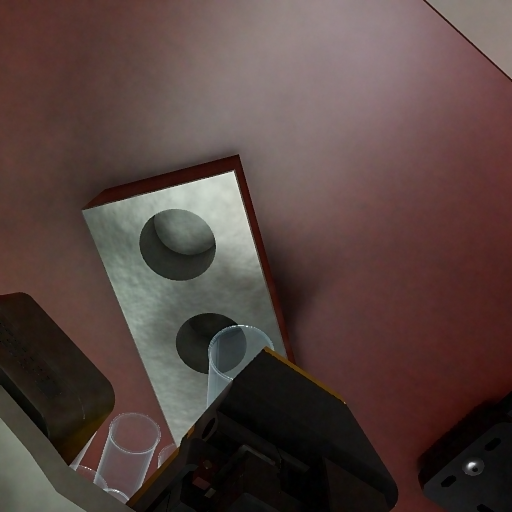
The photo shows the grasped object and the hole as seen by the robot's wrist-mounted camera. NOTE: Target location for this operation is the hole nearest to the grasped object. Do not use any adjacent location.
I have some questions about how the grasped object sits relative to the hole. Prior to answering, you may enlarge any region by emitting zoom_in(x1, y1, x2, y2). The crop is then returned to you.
zoom_in(130, 250, 340, 460)
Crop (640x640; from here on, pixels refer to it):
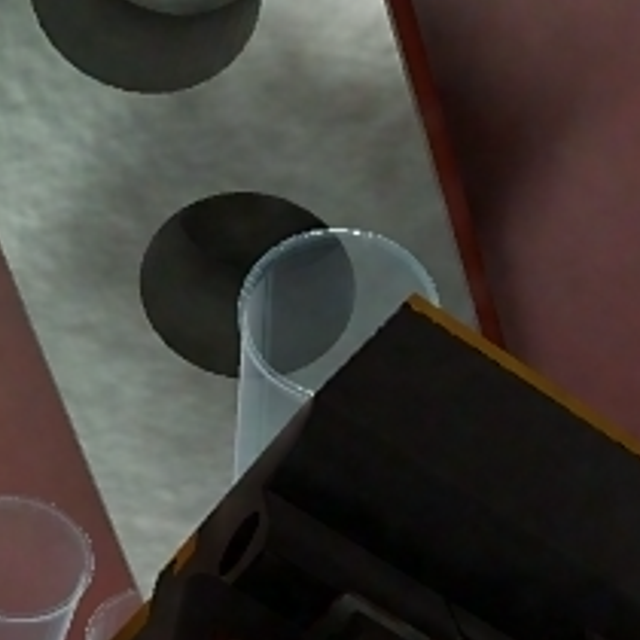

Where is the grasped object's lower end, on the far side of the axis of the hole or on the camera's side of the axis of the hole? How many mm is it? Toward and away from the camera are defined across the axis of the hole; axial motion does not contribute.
far side, 1.1 mm

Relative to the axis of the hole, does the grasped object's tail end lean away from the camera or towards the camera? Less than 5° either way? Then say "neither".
neither

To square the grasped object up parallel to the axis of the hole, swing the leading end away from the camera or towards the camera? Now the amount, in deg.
0°

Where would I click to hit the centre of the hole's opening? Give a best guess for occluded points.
(247, 288)

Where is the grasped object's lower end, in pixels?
(339, 314)

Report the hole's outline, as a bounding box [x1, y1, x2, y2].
[139, 192, 355, 379]

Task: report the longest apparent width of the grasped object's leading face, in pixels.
202 px

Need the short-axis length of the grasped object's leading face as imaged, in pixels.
172 px

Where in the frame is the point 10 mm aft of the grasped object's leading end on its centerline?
(336, 351)

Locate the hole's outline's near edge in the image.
(258, 192)

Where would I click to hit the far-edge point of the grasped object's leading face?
(327, 398)

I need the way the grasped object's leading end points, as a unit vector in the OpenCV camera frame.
[0.01, -0.37, 0.93]

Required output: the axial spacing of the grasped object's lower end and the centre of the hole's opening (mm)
2.9 mm

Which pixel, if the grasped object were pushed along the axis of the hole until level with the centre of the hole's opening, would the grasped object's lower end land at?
(340, 305)
